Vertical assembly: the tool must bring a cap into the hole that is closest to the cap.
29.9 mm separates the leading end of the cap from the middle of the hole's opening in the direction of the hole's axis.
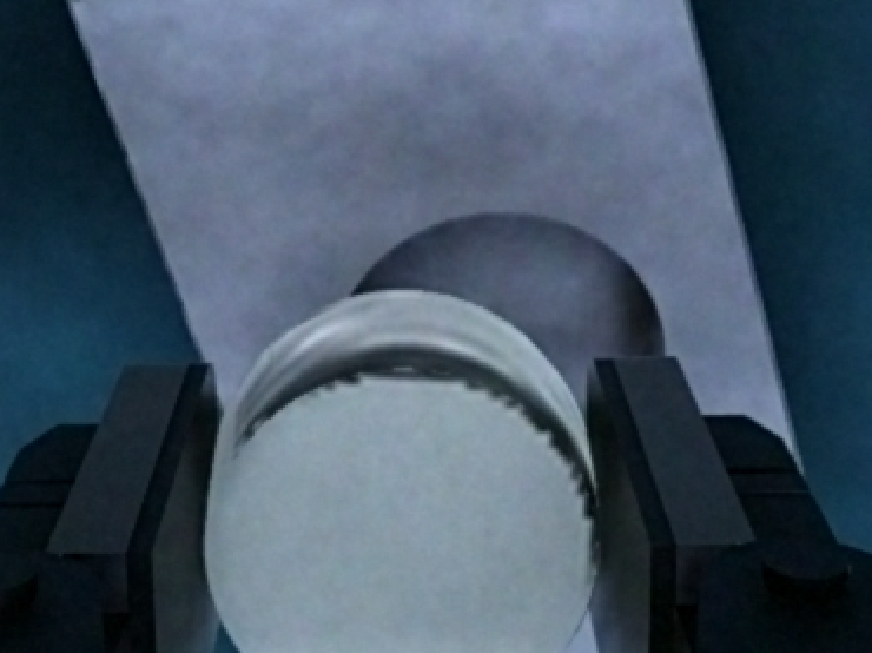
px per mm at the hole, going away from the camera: 8.8
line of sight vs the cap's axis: 22°
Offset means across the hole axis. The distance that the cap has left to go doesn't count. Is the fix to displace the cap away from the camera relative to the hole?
Yes
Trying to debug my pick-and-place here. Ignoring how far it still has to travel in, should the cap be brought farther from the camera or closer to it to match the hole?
Farther
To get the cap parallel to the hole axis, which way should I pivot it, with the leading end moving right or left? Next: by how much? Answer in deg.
1° right
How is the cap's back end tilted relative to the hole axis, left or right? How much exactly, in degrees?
1° right
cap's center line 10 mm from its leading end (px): [402, 506]
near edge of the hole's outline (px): [494, 212]
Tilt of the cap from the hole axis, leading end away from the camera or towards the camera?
away
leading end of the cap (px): [401, 458]
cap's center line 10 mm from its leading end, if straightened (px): [401, 526]
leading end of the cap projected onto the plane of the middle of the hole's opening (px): [402, 295]
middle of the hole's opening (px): [499, 363]
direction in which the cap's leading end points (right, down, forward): [-0.02, -0.23, 0.97]
